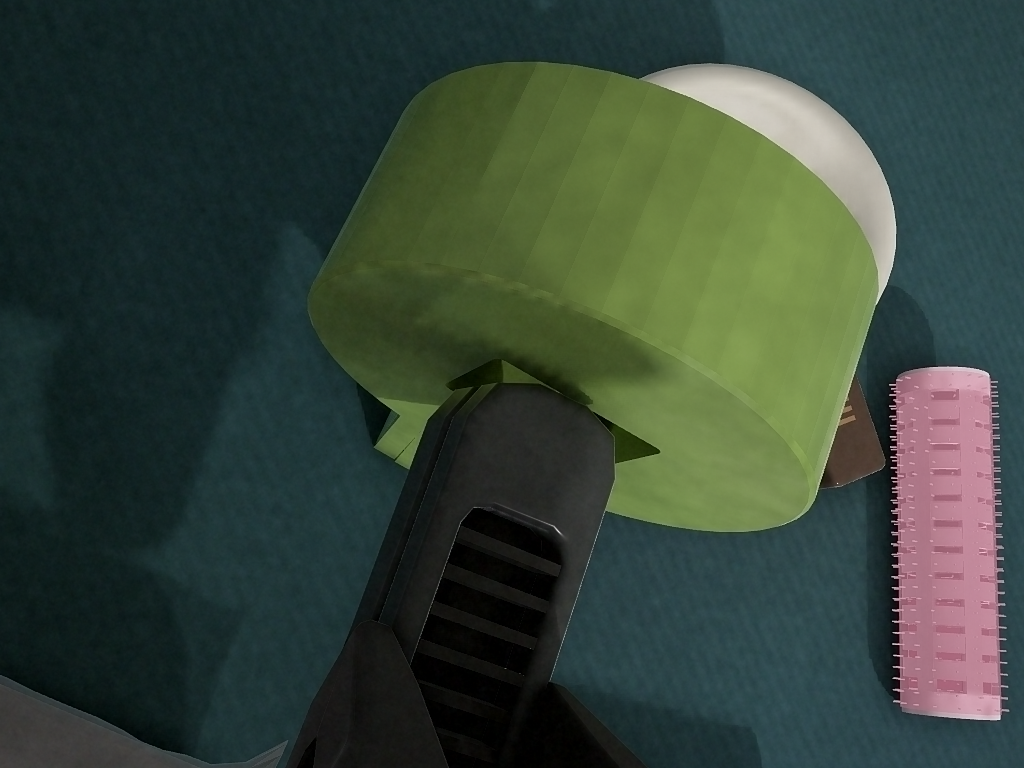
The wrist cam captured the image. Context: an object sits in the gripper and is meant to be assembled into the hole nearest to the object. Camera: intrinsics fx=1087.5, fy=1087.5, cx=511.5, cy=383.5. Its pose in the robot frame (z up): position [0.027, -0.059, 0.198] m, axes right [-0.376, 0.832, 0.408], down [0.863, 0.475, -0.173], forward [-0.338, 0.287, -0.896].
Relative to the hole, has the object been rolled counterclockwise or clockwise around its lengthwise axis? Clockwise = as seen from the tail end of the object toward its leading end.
Clockwise

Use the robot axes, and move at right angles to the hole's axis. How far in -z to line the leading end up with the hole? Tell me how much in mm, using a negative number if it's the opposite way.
10.8

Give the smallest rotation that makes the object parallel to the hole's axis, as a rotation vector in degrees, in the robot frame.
[0, -5, -6]

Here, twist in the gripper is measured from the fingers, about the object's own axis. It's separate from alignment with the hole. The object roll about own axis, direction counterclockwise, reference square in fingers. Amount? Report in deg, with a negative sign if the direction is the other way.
-5

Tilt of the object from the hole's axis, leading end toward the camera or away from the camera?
Toward

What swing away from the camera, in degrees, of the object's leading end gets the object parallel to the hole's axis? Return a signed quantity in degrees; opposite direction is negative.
7

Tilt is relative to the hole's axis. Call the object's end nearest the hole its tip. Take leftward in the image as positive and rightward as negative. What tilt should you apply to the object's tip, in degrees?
-4°

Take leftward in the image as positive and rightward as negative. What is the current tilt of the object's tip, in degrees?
4°

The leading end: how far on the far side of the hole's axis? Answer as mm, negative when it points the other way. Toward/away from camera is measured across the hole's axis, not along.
-12.4

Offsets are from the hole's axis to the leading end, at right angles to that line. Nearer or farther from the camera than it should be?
nearer

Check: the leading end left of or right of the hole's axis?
Left

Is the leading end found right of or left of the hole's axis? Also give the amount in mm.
2.4 mm left

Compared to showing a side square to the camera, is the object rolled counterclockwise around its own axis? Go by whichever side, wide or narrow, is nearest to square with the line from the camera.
No

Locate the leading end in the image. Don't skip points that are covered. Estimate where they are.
(537, 397)

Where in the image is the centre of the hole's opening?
(549, 417)

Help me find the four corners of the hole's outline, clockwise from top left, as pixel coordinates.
(442, 385), (497, 356), (664, 452), (592, 468)

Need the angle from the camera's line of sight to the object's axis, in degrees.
77

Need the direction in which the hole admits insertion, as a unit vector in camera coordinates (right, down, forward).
[0.38, -0.86, 0.34]

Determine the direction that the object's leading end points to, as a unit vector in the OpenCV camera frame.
[0.33, -0.92, 0.23]

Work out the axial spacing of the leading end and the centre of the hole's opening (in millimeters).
2.4

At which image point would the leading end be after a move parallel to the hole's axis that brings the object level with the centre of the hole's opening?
(544, 381)
